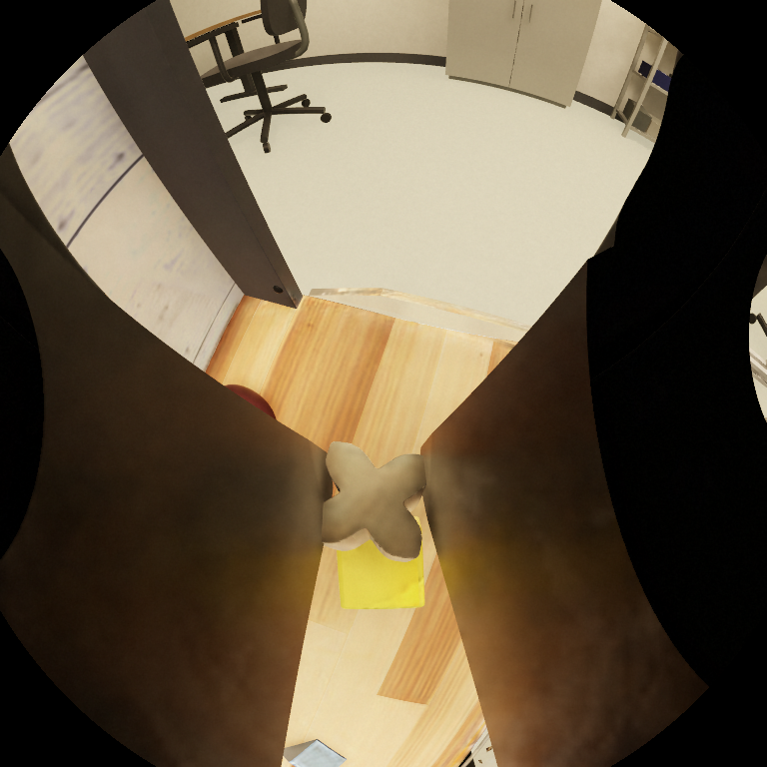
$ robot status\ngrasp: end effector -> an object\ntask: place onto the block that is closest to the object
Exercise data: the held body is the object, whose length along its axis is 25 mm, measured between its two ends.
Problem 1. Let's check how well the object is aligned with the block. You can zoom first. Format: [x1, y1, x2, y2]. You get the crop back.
[200, 340, 570, 710]
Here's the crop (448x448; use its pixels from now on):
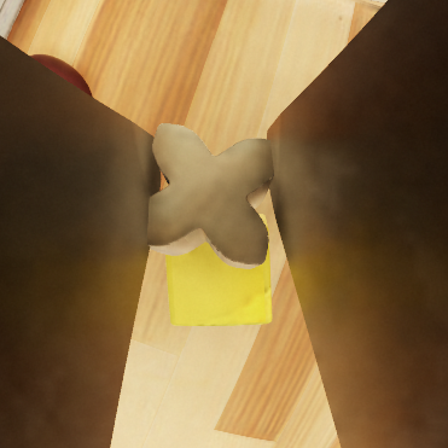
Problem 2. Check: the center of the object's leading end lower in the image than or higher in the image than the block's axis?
Higher
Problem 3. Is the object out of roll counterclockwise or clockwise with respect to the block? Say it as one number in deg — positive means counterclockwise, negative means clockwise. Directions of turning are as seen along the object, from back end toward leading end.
-13
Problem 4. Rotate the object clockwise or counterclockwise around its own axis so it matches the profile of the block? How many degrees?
Counterclockwise, 13°
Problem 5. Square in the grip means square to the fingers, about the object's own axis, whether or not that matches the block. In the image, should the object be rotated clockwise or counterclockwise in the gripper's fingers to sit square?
counterclockwise
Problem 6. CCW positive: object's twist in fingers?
-13°
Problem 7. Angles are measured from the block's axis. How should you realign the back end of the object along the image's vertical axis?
Tilt it down
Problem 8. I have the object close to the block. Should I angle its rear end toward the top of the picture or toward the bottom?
Bottom
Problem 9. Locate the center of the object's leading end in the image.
(212, 214)
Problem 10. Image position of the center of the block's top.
(217, 280)
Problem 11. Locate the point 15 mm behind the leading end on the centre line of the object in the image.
(209, 202)
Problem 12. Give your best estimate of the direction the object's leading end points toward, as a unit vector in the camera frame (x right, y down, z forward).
[0.01, 0.57, 0.82]
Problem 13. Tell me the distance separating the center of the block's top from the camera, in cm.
10.6 cm
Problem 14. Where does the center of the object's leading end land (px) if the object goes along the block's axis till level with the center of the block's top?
(214, 210)
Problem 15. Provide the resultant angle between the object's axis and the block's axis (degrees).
18°
